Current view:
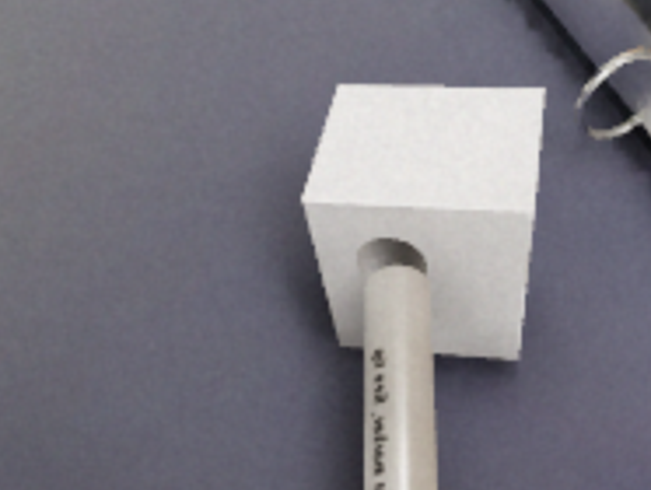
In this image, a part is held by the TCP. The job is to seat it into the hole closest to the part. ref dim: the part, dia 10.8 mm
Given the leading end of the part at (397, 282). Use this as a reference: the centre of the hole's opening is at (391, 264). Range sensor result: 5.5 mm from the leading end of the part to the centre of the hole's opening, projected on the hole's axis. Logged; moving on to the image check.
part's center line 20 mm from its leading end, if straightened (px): (377, 380)
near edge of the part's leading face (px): (402, 261)

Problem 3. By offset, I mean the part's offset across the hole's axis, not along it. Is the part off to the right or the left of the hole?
It's off to the right.

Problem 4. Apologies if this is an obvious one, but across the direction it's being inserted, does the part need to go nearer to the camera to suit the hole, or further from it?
further
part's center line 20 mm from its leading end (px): (399, 386)
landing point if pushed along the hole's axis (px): (402, 258)

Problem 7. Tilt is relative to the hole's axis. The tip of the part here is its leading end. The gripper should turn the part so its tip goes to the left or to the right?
So the tip goes to the right.

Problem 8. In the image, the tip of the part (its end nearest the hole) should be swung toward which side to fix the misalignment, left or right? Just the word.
right
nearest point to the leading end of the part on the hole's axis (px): (386, 288)
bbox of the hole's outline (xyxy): [355, 238, 427, 289]
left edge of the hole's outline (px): (355, 256)
